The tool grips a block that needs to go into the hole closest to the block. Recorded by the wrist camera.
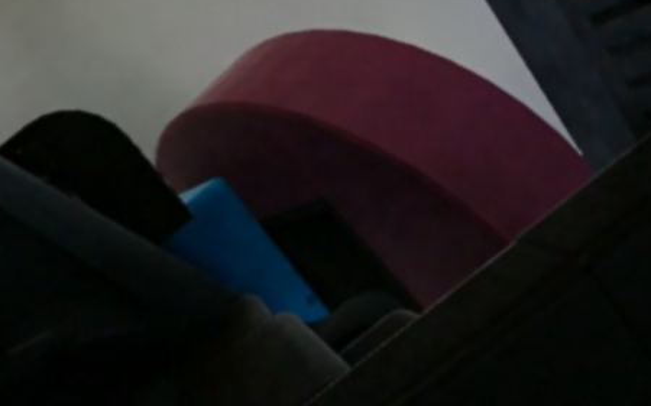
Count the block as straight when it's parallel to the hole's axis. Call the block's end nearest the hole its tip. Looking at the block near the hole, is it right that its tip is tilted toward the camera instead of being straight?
Yes
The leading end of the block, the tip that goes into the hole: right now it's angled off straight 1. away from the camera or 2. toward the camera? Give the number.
2
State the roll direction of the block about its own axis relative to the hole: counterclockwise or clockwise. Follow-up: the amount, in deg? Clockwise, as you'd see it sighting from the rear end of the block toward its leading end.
0°
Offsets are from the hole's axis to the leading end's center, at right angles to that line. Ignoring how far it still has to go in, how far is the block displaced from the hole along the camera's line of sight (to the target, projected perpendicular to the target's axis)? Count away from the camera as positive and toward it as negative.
-7.9 mm
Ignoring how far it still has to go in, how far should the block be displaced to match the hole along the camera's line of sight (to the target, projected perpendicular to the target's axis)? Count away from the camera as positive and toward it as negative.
+7.9 mm
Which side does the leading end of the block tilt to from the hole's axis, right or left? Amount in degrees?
right, 7°
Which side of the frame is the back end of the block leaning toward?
Left
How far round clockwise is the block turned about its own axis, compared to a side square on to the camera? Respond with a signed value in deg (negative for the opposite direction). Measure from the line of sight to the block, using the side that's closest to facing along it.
13
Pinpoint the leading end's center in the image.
[253, 266]
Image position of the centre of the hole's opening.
[335, 301]
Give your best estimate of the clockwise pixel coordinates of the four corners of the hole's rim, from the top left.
[225, 243], [325, 209], [471, 375], [342, 368]
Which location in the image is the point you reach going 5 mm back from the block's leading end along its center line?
[239, 279]
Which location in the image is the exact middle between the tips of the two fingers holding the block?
[168, 329]
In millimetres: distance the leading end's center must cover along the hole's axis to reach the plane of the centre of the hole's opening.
10.2 mm
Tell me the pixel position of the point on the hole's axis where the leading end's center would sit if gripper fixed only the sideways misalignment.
[313, 330]
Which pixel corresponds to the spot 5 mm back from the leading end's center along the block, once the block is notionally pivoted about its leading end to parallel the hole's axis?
[241, 280]
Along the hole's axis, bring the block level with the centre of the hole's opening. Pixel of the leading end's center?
[277, 238]
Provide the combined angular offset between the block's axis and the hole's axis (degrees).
10°
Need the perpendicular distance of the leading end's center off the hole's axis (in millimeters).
23.1 mm
